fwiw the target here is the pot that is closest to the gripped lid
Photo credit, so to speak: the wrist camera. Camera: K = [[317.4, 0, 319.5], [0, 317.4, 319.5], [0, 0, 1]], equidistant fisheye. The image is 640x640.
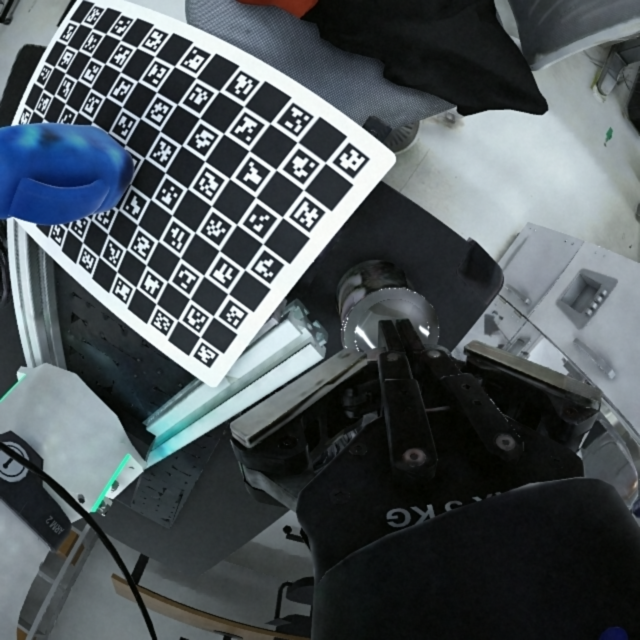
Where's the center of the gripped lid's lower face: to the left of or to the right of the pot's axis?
Right

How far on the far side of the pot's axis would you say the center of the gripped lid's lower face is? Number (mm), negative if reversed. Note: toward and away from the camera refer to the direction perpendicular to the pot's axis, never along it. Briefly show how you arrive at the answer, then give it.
Leading end at x=392, y=334, pot at x=385, y=335
Gap along the axis ≈ 13.2 mm
Pushed straight on, it lands at x=389, y=324
Its miss has a component of 9.5 px to the near side
Scale that way ≈ 1.46 px/mm
Offset = 9.5 / 1.46 = 6.5 mm
Final answer: -6.5
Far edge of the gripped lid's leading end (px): x=402, y=374
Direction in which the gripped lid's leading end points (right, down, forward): [0.08, -0.34, 0.94]
